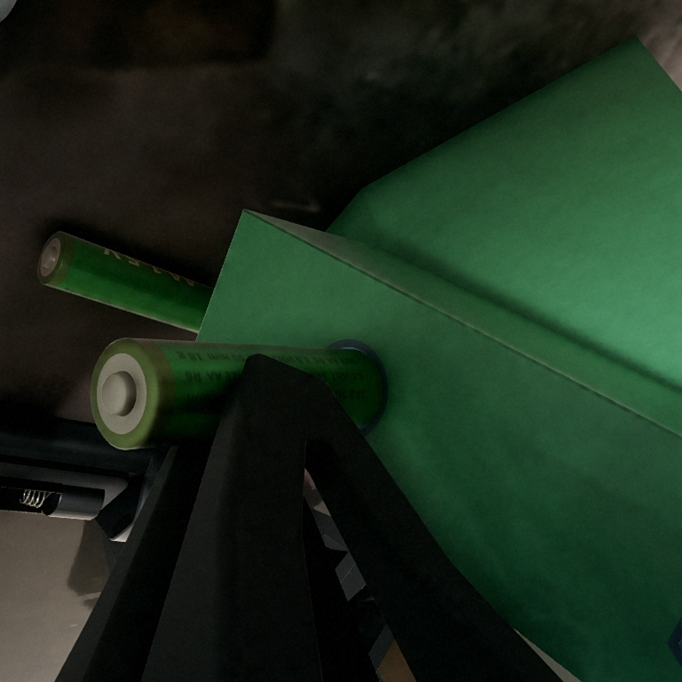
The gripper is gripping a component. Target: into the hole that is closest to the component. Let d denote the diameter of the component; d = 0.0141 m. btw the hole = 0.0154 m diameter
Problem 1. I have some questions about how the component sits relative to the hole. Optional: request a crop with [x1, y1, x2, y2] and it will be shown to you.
[30, 230, 400, 600]
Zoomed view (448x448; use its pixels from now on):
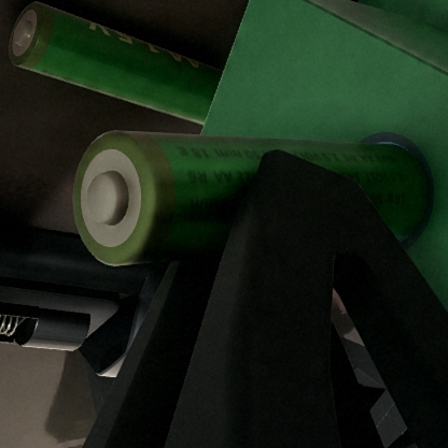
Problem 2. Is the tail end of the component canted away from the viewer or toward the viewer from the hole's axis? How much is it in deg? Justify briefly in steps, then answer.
If it were straight, the component would be seen about 38° from end-on
It's seen about 37° from end-on
Its tail end leans 38 - 37 = 1° toward the viewer, so its leading end points away from the viewer
=> 1° toward
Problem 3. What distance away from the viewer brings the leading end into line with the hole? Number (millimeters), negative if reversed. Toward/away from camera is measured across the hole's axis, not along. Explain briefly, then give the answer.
Leading end at (390, 192), hole at (383, 193)
Gap along the axis ≈ 0.4 mm
Pushed straight in, it lands at (391, 192)
Its miss has a component of 8.4 px toward the viewer
Scale that way ≈ 5.35 px/mm
Offset = 8.4 / 5.35 = 1.6 mm
=> 1.6
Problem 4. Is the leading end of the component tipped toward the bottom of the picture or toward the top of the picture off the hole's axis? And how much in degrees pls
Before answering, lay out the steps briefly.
Leading end at (390, 192)
50 mm back along its center line: (100, 198)
If it were straight, that would be at (95, 182)
The difference has a component of 15.7 px toward the bottom of the picture
At about 9.67 px/mm, that's 15.7 / 9.67 = 1.6 mm
Its tail end leans asin(1.6 / 50) = 2° that way, so its leading end points toward the top of the picture
=> 2° up
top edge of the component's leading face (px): (390, 144)
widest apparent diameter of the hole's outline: 104 px
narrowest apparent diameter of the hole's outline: 82 px
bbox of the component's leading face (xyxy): [352, 144, 430, 241]
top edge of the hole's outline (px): (385, 141)
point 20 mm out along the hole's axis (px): (288, 190)
